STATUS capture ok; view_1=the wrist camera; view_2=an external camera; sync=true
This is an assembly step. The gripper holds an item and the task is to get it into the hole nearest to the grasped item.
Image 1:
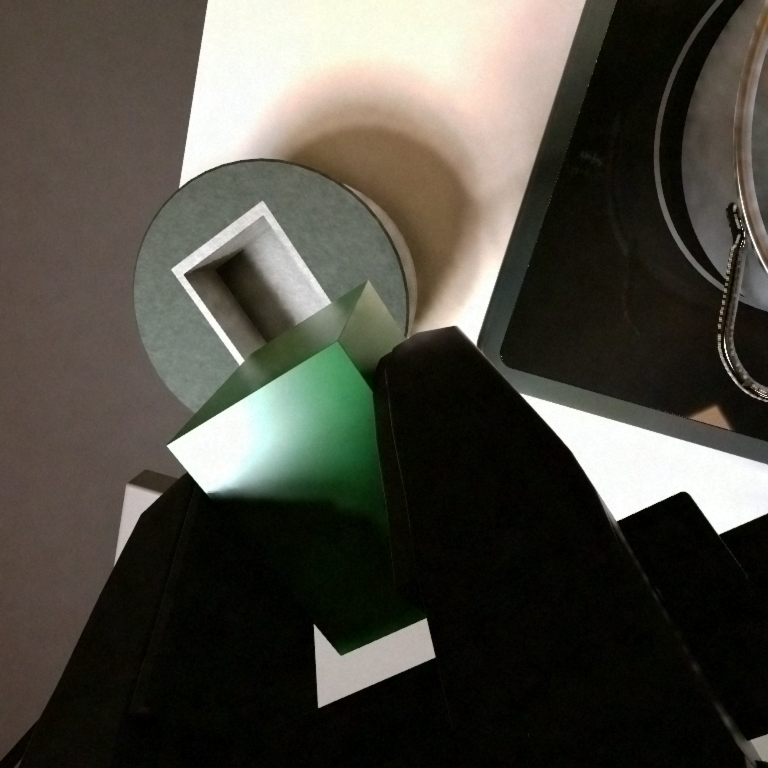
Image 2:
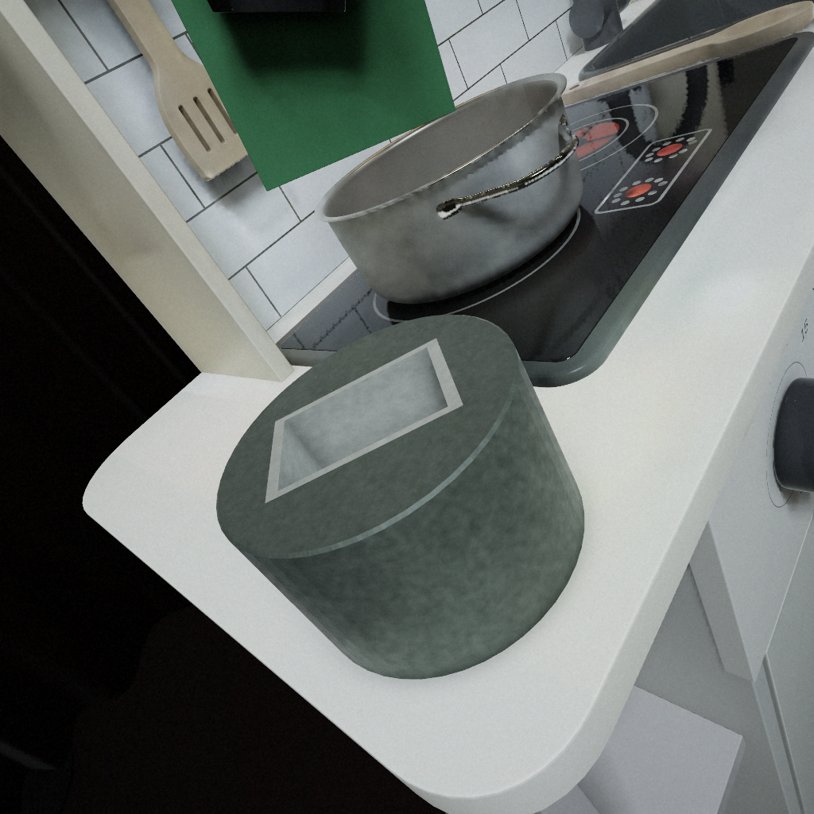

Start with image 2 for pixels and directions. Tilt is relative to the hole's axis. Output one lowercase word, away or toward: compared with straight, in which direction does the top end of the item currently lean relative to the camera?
toward
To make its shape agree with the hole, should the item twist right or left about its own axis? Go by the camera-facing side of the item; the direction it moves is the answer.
right
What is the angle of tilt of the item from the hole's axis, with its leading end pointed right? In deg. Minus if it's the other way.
-6
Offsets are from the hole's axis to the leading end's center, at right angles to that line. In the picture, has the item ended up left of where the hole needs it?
No
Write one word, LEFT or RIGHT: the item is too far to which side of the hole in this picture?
RIGHT
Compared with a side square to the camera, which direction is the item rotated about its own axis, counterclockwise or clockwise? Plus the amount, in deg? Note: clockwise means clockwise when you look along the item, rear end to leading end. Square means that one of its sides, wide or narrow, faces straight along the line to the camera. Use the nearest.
clockwise, 1°
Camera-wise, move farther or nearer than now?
Nearer
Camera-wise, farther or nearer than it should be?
Farther
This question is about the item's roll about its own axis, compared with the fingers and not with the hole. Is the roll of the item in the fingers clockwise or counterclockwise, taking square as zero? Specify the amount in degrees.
clockwise, 1°
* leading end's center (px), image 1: (366, 404)
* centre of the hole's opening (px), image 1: (267, 309)
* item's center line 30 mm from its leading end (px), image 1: (346, 489)
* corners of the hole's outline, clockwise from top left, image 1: (183, 274), (263, 214), (351, 345), (270, 397)
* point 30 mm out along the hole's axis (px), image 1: (225, 327)
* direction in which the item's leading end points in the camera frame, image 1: [0.07, -0.36, 0.93]
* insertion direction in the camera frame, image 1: [0.10, -0.25, 0.96]
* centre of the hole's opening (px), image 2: (357, 414)
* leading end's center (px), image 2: (356, 140)
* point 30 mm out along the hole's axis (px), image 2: (281, 304)
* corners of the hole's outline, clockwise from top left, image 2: (284, 420), (426, 347), (448, 406), (277, 491)
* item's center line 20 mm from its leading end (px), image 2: (314, 31)
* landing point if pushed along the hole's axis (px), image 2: (449, 320)
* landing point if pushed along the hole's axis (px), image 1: (389, 354)
